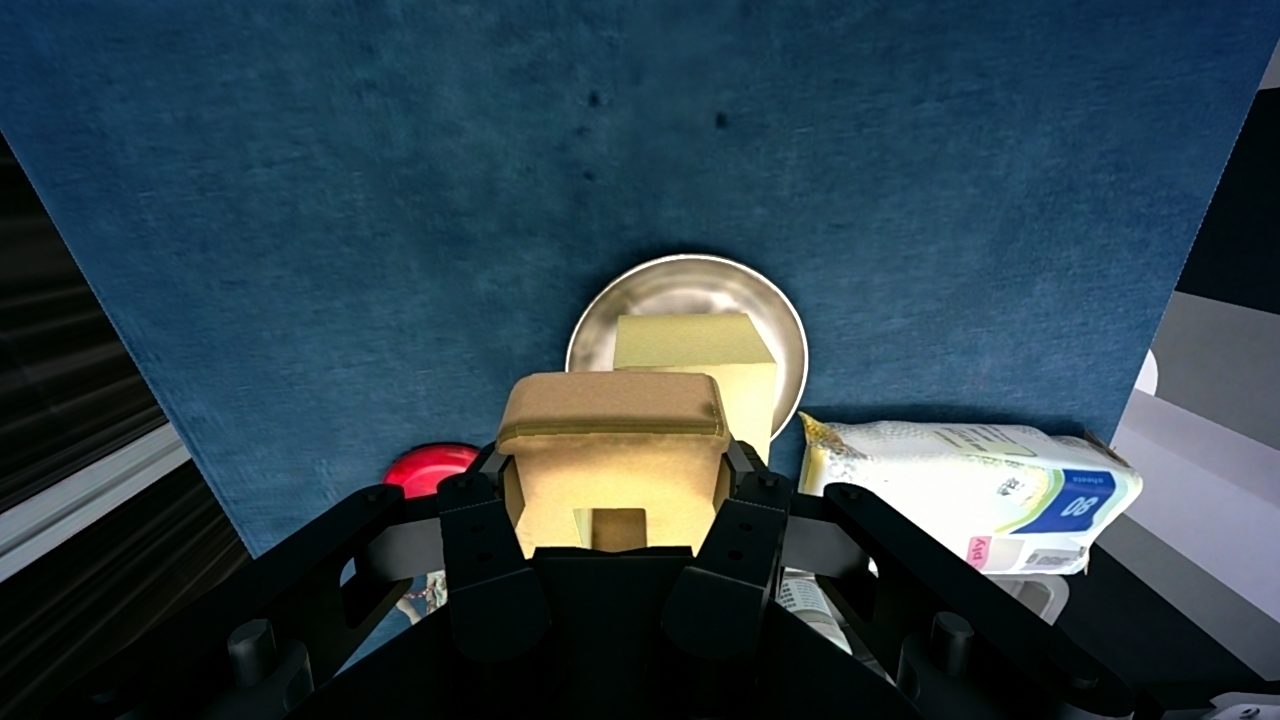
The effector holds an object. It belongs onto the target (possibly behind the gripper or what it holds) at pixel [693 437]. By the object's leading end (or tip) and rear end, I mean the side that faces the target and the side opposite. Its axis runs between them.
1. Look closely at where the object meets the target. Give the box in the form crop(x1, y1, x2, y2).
crop(260, 110, 870, 720)
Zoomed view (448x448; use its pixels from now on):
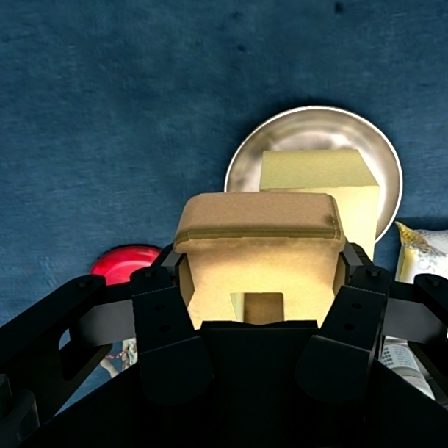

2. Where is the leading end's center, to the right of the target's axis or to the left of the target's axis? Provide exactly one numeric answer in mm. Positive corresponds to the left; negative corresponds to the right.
33.8

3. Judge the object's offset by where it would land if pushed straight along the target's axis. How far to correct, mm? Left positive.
-33.8 mm

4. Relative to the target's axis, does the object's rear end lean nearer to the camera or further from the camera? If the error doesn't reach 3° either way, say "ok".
further

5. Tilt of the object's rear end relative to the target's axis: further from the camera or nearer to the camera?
further

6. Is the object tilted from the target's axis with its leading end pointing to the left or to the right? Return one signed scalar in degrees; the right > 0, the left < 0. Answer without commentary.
1

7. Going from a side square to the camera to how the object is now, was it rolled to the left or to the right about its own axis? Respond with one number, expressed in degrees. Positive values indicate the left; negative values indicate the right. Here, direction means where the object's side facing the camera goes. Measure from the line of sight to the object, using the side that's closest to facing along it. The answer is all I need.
2

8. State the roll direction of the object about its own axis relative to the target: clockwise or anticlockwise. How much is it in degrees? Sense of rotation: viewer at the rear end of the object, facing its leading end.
0°
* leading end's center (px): [262, 265]
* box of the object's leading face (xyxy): [185, 189, 336, 319]
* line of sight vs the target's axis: 35°
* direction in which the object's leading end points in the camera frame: [-0.02, -0.60, 0.80]
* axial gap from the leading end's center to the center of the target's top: 20.1 mm
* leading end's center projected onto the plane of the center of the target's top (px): [263, 244]
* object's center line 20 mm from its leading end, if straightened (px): [261, 291]
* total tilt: 13°
